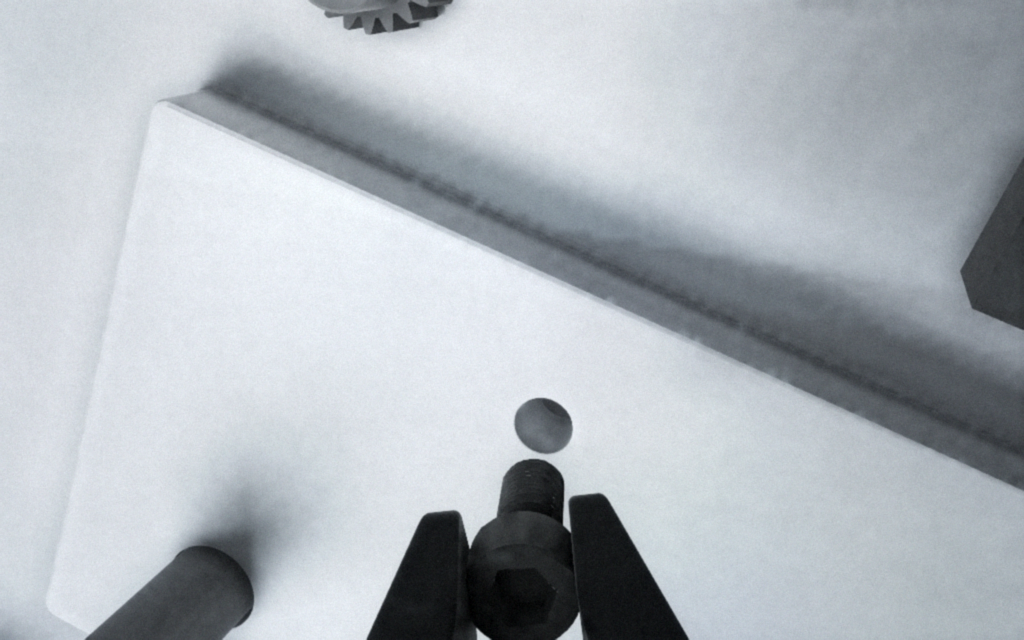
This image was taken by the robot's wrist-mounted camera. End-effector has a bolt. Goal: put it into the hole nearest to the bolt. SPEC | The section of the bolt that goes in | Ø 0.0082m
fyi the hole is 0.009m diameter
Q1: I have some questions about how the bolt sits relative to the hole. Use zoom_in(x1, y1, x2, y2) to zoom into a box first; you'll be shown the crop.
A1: zoom_in(380, 320, 660, 600)
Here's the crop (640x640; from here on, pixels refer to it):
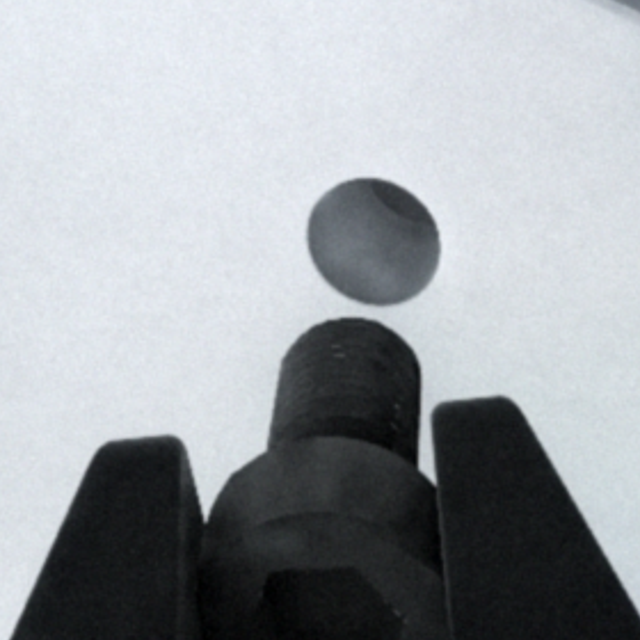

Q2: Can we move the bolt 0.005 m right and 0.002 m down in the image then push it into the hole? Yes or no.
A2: No. That move goes the wrong way. Tilt the bolt's back end 13 degrees left and 3 degrees down in the image, pivoting on its leading end. Move the bolt 0.005 m left and 0.002 m down in the image. Then push it straight in.

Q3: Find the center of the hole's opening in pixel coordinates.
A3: (373, 242)

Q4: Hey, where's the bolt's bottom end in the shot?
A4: (350, 378)

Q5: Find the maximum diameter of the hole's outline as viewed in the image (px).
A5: 136 px

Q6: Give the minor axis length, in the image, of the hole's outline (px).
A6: 118 px

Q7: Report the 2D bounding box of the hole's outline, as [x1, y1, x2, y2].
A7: [308, 179, 439, 304]

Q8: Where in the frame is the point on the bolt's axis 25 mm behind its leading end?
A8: (327, 598)

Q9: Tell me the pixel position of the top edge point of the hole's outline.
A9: (373, 179)

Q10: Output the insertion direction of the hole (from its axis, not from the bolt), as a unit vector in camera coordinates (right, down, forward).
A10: [0.29, -0.31, 0.91]

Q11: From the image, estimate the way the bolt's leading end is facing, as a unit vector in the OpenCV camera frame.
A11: [0.06, -0.27, 0.96]

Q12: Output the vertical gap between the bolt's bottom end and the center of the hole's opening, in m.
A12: 0.022 m

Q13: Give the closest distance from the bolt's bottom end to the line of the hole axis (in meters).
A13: 0.005 m
